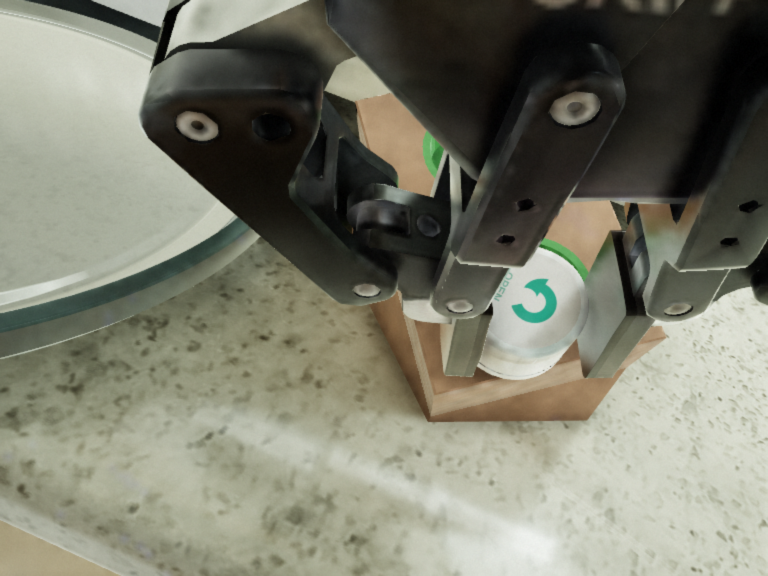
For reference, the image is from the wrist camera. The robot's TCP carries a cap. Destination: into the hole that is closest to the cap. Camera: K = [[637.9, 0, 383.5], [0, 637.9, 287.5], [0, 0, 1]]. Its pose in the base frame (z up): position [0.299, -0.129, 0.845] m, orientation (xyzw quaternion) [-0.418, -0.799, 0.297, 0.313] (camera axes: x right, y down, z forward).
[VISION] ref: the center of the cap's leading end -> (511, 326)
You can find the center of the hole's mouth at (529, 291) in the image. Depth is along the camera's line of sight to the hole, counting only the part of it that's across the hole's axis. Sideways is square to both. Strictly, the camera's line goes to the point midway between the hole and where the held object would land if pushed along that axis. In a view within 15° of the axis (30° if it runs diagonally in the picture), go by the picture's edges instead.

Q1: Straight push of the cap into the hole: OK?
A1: Not yet. Shift the cap 14 mm away from the camera. Then slide it straight in.

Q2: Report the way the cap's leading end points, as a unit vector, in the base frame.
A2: [-0.54, -0.01, -0.84]

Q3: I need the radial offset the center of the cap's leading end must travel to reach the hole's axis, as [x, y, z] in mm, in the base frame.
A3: [-12.1, -0.5, 7.9]
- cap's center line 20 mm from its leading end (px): (525, 302)
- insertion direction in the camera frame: [0.04, 0.35, 0.94]
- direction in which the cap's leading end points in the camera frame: [0.02, 0.36, 0.93]
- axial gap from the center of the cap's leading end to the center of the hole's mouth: 6 mm
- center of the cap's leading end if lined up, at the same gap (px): (533, 283)
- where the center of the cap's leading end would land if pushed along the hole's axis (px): (508, 332)
